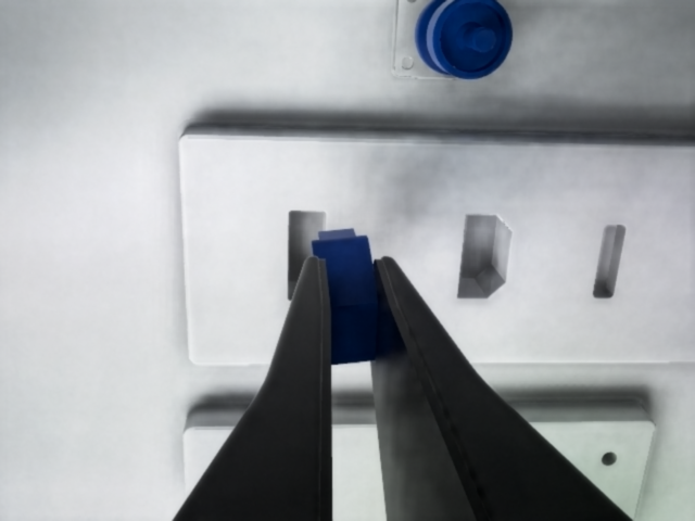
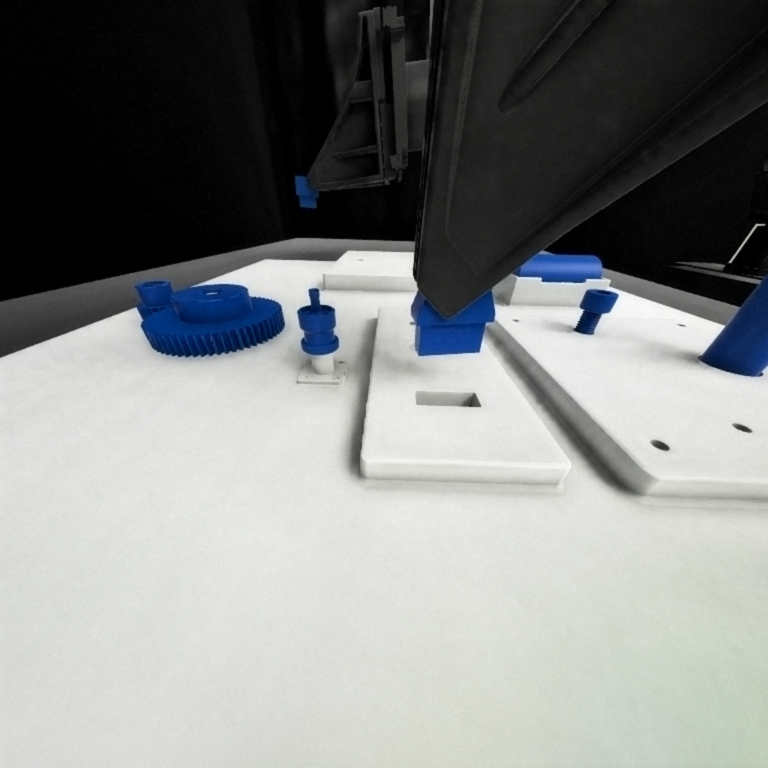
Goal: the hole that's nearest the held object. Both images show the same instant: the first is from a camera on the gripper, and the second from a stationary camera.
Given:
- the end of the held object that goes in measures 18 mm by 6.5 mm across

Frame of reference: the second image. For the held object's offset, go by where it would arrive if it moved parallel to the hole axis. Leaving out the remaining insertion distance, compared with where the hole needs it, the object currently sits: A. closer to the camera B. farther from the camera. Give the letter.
B
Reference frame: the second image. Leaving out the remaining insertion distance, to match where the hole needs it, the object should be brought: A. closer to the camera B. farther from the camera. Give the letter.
A
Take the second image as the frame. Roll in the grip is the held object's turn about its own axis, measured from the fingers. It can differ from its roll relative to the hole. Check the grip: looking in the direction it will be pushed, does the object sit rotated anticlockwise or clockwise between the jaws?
It sits rotated anticlockwise between the jaws.
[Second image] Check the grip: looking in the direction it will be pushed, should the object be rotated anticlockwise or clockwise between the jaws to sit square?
It should be rotated clockwise between the jaws.
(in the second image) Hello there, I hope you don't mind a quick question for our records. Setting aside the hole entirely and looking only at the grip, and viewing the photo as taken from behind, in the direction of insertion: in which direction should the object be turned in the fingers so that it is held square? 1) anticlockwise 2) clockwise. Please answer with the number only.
2
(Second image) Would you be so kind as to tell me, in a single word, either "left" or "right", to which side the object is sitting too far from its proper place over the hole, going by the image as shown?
left
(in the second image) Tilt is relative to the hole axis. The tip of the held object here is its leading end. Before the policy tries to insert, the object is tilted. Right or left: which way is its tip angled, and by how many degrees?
Right, 2.2 degrees
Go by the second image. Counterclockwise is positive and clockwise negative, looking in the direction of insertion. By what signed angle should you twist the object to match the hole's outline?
-6.5°
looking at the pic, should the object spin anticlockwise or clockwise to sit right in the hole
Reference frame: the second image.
clockwise
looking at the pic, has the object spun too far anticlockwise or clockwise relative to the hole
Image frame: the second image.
anticlockwise
